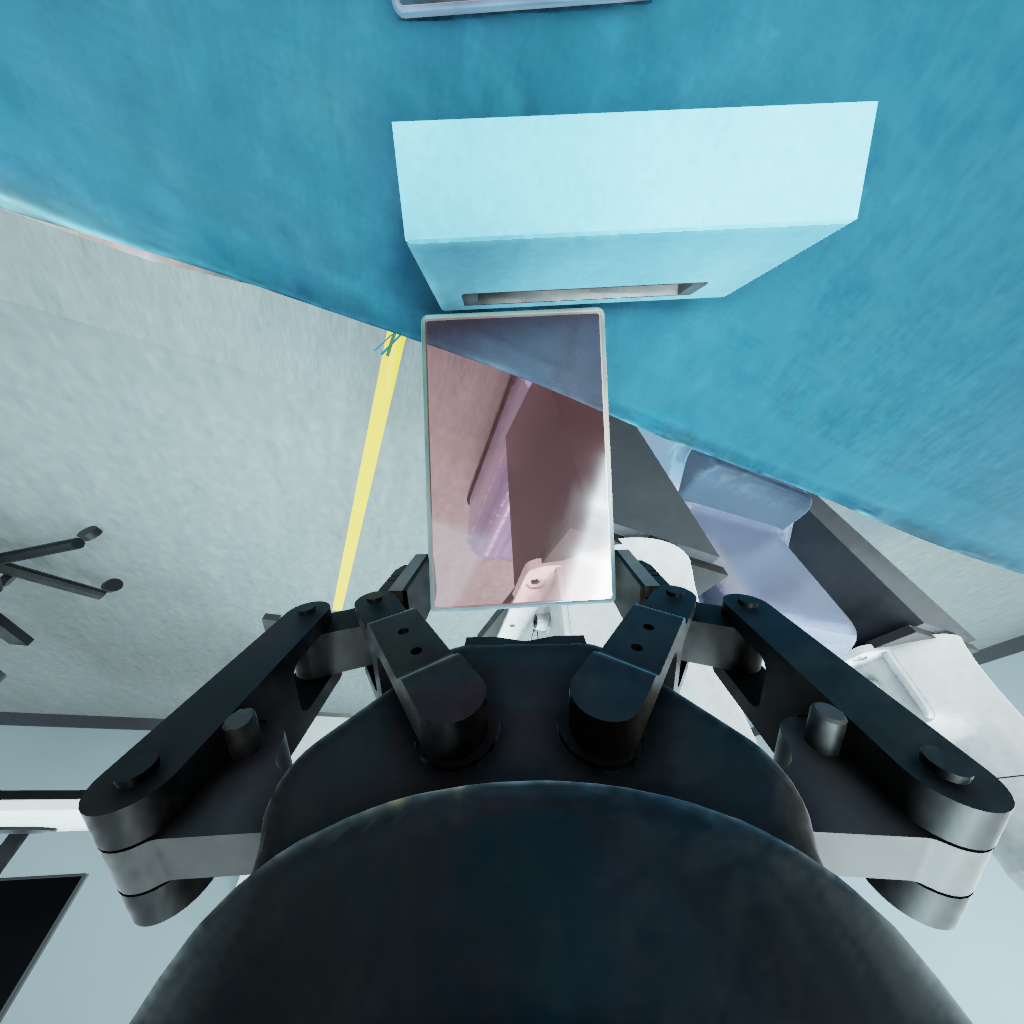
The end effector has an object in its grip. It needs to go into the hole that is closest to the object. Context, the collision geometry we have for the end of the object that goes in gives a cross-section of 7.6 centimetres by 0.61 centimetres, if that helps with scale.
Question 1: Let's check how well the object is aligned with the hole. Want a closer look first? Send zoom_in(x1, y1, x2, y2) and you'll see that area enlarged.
zoom_in(260, 140, 790, 670)
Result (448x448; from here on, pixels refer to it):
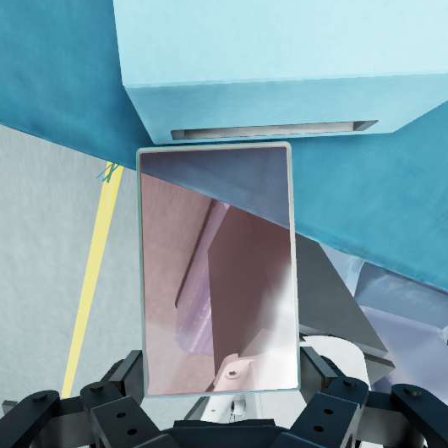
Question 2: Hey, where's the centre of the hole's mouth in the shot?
[272, 130]
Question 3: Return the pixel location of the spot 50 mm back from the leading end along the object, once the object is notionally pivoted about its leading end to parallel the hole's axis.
[217, 250]
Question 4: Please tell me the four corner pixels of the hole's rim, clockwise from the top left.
[182, 130], [367, 121], [354, 130], [184, 139]
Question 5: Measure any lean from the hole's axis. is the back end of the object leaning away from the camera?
no
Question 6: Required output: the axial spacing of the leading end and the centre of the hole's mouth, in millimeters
2.0 mm
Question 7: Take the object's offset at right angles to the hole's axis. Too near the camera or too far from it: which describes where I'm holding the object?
Too far from it.
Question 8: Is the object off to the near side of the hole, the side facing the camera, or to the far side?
far
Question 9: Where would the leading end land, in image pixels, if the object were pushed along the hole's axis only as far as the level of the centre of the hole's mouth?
[212, 141]
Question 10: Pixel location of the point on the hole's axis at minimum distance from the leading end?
[272, 135]
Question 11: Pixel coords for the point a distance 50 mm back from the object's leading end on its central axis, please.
[216, 249]
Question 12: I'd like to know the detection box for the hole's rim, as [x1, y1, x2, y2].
[182, 121, 367, 139]
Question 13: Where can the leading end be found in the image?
[212, 146]
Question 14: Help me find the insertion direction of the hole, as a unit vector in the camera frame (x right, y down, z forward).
[-0.05, -0.97, -0.25]
